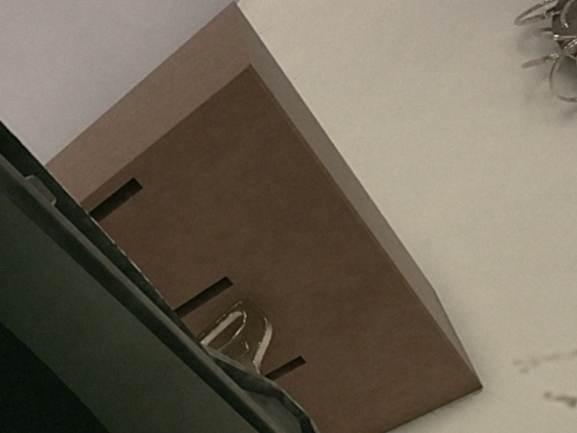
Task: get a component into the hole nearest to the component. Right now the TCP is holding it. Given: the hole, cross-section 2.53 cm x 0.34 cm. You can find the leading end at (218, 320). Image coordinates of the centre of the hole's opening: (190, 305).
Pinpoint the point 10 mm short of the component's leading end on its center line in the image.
(228, 346)
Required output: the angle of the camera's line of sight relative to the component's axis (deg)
41°
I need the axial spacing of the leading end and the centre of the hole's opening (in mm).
9 mm
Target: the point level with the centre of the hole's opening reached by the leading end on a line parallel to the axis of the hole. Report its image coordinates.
(216, 298)
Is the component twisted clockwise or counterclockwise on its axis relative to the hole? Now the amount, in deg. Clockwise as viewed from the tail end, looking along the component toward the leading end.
Counterclockwise, 6°
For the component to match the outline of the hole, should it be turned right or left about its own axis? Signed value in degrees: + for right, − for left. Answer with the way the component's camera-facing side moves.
6
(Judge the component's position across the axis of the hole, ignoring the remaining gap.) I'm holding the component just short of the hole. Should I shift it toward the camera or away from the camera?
I should shift it away from the camera.
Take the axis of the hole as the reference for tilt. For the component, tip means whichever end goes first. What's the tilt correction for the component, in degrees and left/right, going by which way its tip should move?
11° right
